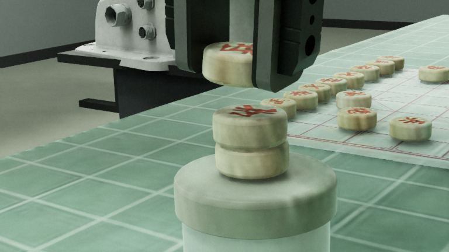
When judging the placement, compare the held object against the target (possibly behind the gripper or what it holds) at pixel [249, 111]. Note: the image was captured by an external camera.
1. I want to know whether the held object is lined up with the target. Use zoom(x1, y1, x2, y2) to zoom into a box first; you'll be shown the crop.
zoom(190, 20, 340, 170)
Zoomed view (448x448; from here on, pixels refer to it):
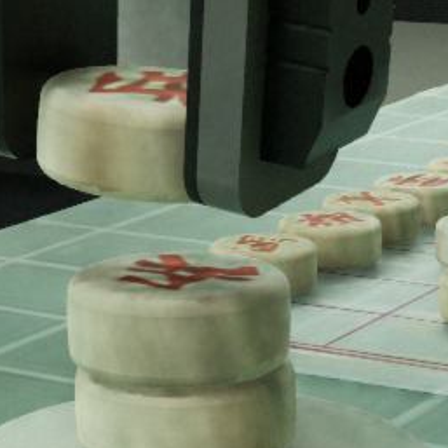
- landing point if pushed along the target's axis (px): (150, 274)
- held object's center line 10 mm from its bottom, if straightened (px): (146, 86)
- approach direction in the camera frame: [0.03, 0.96, 0.26]
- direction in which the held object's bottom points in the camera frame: [-0.07, 0.94, 0.32]
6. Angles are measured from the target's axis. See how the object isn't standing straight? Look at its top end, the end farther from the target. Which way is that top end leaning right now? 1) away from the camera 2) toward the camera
2
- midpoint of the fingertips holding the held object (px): (148, 100)
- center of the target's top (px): (177, 274)
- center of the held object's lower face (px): (148, 175)
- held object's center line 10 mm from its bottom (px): (155, 87)
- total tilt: 7°
